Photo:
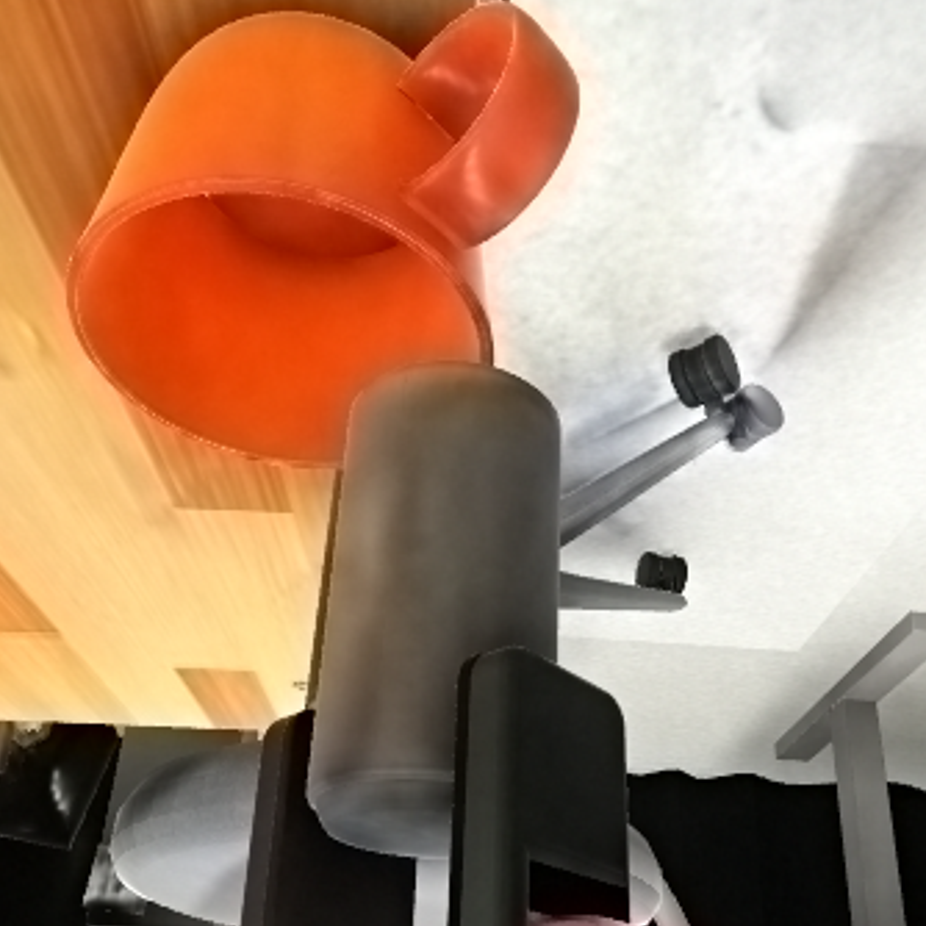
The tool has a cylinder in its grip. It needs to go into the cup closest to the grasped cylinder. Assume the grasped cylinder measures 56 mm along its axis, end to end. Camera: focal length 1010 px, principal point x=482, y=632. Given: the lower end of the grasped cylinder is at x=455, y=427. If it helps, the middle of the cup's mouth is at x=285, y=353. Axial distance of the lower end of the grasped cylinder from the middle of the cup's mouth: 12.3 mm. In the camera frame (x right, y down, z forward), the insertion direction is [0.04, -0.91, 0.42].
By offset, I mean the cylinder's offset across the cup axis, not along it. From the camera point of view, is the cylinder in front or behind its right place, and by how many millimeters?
In front, 5.2 mm
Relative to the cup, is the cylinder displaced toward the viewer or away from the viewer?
Toward the viewer
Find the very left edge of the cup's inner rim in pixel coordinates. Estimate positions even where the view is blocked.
x=82, y=323
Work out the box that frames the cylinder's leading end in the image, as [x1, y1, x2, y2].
[349, 356, 561, 485]
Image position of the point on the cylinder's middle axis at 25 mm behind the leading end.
x=444, y=594
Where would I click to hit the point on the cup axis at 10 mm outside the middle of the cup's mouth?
x=276, y=411
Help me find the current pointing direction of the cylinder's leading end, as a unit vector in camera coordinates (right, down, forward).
[0.04, -0.91, 0.42]
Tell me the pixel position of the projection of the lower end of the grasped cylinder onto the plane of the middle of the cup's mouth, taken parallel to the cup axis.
x=460, y=354
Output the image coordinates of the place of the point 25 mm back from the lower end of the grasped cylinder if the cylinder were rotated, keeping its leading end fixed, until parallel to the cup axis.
x=444, y=594
